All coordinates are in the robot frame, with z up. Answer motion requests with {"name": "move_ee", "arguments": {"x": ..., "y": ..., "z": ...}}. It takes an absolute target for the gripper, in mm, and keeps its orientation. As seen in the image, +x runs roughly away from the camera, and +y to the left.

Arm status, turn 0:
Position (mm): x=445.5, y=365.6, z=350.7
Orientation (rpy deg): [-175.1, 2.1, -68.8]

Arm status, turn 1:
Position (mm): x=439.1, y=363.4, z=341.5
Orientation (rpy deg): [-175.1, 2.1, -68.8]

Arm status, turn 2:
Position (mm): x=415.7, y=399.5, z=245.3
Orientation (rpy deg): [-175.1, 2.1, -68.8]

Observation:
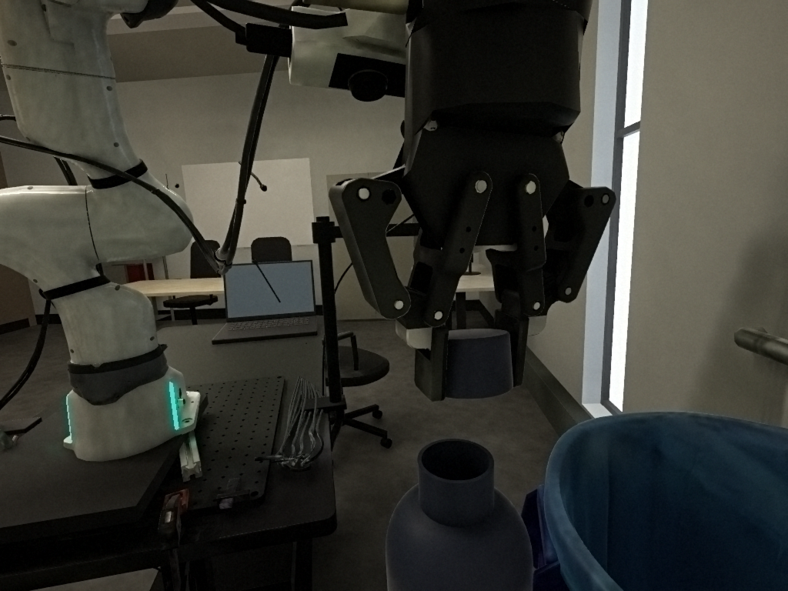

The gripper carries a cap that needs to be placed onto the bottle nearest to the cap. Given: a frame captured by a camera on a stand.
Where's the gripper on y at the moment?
399.5
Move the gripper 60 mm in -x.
{"name": "move_ee", "arguments": {"x": 355.7, "y": 399.5, "z": 245.3}}
